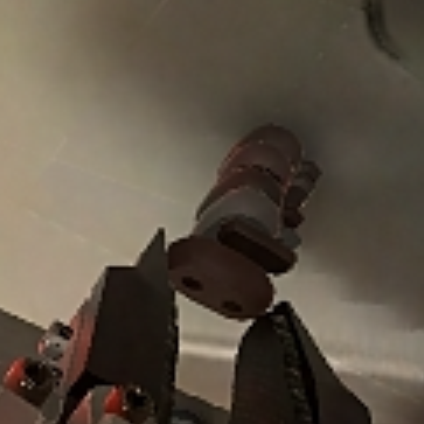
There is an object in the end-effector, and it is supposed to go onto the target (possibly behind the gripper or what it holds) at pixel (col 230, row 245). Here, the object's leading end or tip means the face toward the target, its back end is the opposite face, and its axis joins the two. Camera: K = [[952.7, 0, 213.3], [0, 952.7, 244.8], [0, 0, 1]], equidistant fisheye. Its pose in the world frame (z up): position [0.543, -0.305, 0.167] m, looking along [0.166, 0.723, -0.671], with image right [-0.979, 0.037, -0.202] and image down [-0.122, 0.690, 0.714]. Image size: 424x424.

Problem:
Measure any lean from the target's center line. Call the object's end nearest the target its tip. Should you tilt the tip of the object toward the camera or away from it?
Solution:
away
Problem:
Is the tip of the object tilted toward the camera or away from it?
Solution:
toward
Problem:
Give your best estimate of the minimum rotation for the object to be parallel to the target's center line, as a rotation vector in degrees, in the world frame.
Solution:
[11, -7, 0]
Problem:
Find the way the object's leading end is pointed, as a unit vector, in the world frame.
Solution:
[-0.12, -0.19, -0.97]
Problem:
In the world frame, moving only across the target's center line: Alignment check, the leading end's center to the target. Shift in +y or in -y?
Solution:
+y
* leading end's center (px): (223, 263)
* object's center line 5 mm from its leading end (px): (215, 285)
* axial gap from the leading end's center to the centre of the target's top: 7.0 mm
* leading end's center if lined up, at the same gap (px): (223, 271)
